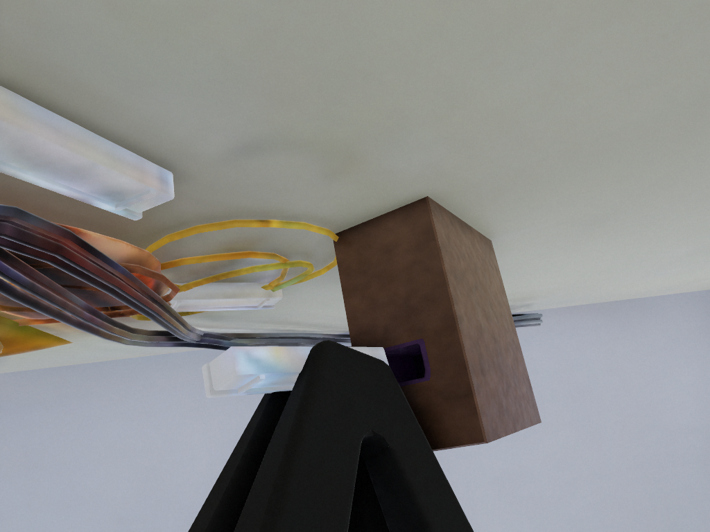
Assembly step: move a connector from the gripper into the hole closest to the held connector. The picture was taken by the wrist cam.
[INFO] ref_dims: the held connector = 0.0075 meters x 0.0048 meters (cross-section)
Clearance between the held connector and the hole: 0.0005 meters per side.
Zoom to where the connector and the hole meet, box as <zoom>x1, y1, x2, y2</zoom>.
<zoom>220, 190, 490, 460</zoom>
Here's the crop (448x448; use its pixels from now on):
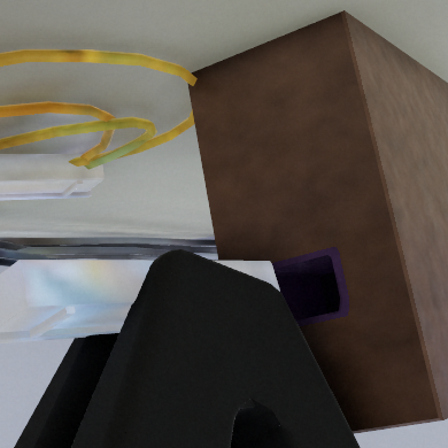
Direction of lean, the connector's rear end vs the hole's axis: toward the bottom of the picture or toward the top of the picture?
Down
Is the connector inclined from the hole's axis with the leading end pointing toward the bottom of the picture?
No
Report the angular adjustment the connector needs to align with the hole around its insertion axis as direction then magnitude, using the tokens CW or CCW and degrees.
CW 9.0
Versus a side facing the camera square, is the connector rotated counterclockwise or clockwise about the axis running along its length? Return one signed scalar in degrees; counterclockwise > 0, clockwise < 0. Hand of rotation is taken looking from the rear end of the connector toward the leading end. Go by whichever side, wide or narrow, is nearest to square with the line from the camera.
19.4
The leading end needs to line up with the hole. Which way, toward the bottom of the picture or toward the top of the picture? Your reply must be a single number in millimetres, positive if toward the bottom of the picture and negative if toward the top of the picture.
-0.4
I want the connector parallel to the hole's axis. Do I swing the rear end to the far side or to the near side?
Near side
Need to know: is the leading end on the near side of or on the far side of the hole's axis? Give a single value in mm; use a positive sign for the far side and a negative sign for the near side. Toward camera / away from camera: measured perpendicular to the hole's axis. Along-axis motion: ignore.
4.5
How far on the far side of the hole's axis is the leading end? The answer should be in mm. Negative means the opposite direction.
4.5
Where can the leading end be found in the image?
(257, 293)
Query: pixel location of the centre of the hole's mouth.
(300, 290)
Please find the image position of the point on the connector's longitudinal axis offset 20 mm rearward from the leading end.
(110, 298)
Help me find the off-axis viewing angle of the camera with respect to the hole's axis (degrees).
26.6
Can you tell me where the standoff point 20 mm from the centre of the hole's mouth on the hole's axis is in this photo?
(197, 288)
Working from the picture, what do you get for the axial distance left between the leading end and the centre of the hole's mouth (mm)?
1.3
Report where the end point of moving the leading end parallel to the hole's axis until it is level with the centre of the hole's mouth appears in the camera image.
(263, 293)
